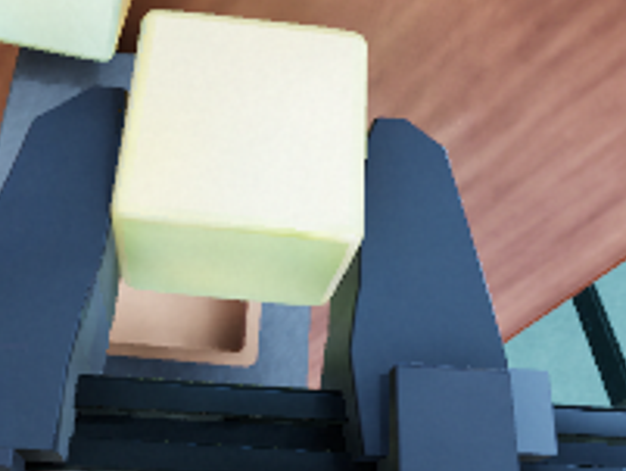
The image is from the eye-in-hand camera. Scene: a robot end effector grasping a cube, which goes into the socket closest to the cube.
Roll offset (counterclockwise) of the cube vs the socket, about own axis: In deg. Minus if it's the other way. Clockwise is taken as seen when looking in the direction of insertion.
0
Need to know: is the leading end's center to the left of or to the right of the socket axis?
right
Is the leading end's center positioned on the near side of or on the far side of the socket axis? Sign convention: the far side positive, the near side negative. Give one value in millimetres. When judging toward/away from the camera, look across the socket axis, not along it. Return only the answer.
-4.7
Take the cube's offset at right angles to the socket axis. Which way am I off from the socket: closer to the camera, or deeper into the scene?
Closer to the camera.
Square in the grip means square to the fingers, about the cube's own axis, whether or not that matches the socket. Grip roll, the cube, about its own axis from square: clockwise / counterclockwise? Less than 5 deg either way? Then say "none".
none
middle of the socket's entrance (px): [164, 260]
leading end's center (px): [233, 206]
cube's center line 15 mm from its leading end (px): [239, 163]
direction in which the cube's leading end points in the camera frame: [-0.09, 0.47, 0.88]
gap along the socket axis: 38.3 mm
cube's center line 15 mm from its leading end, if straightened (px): [240, 162]
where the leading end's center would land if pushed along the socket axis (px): [222, 286]
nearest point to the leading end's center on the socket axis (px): [161, 174]
